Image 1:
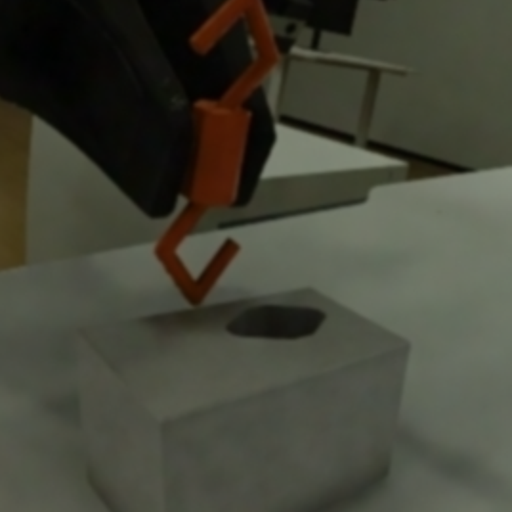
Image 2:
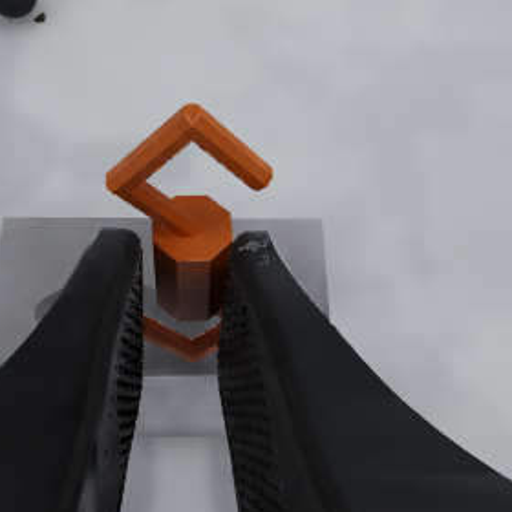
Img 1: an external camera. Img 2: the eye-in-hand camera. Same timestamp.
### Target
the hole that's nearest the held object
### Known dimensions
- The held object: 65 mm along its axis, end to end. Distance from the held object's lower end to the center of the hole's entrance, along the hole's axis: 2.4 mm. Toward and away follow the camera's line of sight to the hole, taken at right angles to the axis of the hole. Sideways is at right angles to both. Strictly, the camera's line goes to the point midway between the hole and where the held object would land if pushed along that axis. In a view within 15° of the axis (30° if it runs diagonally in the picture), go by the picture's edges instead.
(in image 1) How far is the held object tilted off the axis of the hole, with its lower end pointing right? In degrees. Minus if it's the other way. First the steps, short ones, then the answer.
Lower end at (194, 304)
50 mm back along its center line: (231, 64)
If it were straight, that would be at (224, 61)
The difference has a component of 8.5 px right
At about 5.04 px/mm, that's 8.5 / 5.04 = 1.7 mm
Its top leans asin(1.7 / 50) = 2° that way, so its lower end points left
Answer: -2
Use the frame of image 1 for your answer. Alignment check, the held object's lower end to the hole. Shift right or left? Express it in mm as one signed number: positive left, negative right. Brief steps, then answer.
Lower end at (194, 304), hole at (278, 321)
Gap along the axis ≈ 2.4 mm
Pushed straight in, it lands at (193, 314)
Its miss has a component of 85.2 px left
Scale that way ≈ 4.58 px/mm
Offset = 85.2 / 4.58 = 18.6 mm
Answer: -18.6
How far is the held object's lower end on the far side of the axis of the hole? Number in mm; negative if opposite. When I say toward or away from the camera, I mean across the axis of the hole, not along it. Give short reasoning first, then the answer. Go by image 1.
Image 1: lower end at (194, 304), hole at (278, 321)
Image 2: lower end at (192, 355), hole at (107, 312)
Let g be the gap along the axis, d the offset away from image 1's camera, and s the offset to the right in image 1
s ≈ -18.6 mm
In image 1 it looks 0.8 mm out along the axis: 0.91 g + 0.41 d + 0.03 s = 0.8
In image 2 it looks 13.1 mm across the axis (right is positive): -0.78 d - 0.63 s = 13.1
Solving: g = 2.3 mm, d = -1.8 mm
Answer: -1.8
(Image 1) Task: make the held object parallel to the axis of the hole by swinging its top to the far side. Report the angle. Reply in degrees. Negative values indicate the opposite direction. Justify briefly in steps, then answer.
If it were straight, the held object would be seen about 66° from end-on
It's seen about 63° from end-on
Its top leans 66 - 63 = 3° to the near side, so its lower end points to the far side
Answer: 3
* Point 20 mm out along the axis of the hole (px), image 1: (289, 233)
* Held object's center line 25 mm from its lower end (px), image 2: (192, 286)
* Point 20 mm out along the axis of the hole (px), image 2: (95, 261)
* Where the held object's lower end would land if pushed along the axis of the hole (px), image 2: (192, 360)
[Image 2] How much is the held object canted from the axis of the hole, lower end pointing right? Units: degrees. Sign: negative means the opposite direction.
-1
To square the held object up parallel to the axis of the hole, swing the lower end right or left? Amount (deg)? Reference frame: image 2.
1° right
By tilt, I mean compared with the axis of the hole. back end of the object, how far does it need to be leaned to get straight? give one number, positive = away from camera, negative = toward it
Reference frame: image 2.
-3°
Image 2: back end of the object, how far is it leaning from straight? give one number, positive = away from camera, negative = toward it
+3°
